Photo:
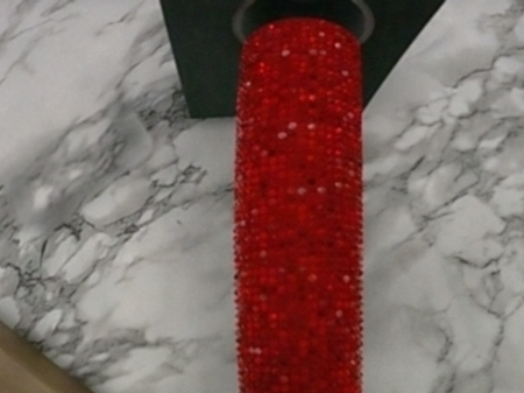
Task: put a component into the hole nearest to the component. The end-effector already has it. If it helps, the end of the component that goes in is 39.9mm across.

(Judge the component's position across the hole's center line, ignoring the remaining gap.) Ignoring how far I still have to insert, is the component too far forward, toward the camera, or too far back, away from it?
It's too far back.

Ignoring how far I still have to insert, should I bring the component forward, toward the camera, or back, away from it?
I should bring it forward.
